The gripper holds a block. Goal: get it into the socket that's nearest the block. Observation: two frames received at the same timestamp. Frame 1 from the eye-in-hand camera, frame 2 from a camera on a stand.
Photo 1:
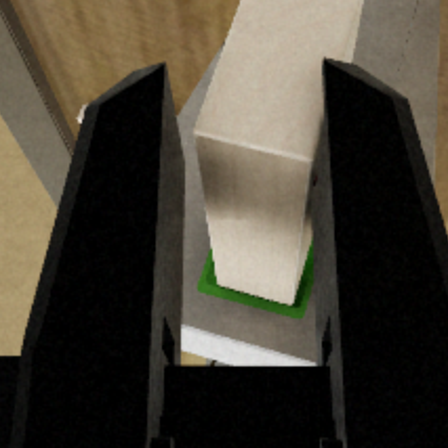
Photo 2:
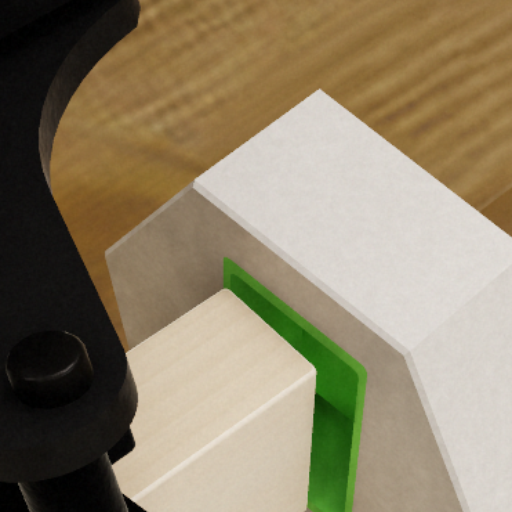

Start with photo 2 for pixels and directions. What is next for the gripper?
Swing the block's tail end 4 deg toward the bottom of the picture, pivoting on its leading end. Shift the block 0.0019 m toward the bottom of the picture and 0.0022 m to the far side. Then push it straight in.

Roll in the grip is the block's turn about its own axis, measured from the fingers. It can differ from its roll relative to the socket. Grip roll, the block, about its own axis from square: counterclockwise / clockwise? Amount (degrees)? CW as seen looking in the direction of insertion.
17 deg clockwise

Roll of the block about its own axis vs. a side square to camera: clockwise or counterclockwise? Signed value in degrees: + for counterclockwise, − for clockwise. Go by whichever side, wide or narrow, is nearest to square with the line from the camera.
26

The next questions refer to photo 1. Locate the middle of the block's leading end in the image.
(275, 226)

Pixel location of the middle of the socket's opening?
(276, 218)

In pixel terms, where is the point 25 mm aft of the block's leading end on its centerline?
(278, 169)

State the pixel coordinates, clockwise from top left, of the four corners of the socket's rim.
(254, 137), (344, 156), (299, 309), (204, 283)

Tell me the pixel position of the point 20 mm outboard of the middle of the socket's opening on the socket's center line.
(271, 171)

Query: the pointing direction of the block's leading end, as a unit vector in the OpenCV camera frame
[0.08, 0.38, 0.92]

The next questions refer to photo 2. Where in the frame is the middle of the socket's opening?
(290, 407)

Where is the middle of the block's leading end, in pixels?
(270, 402)

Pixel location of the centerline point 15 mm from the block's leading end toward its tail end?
(170, 473)

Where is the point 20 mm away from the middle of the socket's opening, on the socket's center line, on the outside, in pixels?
(167, 509)

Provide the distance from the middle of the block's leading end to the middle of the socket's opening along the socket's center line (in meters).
0.0026

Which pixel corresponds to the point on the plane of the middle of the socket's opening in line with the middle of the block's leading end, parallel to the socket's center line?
(285, 389)

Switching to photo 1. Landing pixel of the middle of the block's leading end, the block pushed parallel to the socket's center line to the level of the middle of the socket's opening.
(276, 231)

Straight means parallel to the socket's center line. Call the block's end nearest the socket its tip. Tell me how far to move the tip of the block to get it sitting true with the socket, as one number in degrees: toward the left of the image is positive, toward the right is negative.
-3°

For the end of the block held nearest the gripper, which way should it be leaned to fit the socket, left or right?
left
